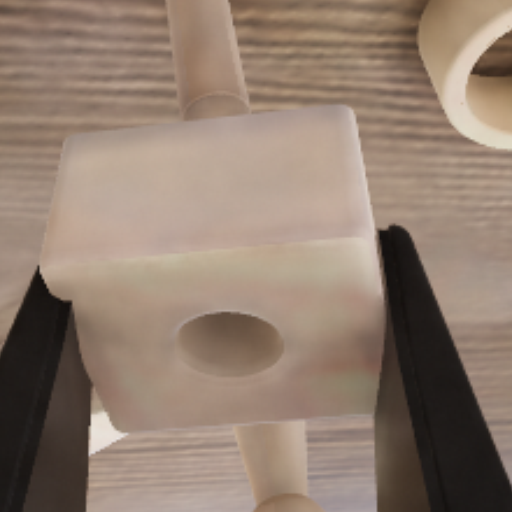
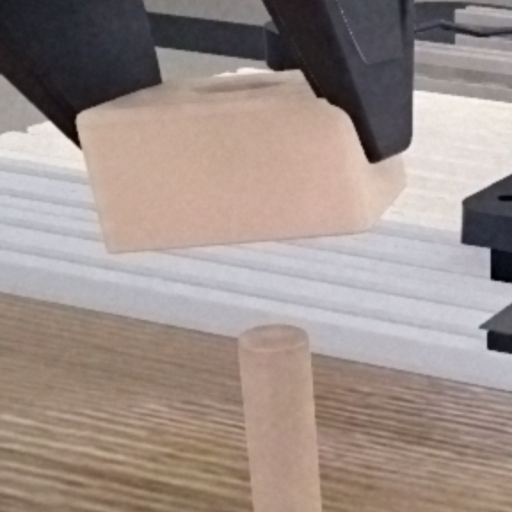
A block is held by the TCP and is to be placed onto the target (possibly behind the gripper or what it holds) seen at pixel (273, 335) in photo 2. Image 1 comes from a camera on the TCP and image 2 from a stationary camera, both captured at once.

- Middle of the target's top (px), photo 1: (216, 119)
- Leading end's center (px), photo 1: (230, 210)
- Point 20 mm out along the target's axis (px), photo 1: (240, 264)
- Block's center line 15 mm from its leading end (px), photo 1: (229, 339)
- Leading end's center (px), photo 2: (268, 217)
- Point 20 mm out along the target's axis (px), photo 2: (260, 179)
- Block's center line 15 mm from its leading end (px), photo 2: (244, 91)
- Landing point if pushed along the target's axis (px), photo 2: (277, 329)
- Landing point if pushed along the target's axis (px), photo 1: (213, 108)

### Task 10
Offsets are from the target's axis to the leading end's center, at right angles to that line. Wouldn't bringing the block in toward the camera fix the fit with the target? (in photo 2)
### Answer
Yes

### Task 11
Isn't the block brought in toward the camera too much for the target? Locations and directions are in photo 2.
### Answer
No

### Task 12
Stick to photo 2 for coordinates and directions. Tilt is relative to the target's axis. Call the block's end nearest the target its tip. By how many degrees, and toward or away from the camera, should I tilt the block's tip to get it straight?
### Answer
6 degrees, away from the camera.

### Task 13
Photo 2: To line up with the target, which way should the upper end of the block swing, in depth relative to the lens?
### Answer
Toward the lens

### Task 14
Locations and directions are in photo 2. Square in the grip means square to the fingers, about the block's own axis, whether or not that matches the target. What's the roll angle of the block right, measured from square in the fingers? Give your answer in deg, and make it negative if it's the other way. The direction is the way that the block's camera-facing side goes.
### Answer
10

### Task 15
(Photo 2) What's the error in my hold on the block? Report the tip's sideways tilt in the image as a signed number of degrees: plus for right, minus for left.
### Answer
6°
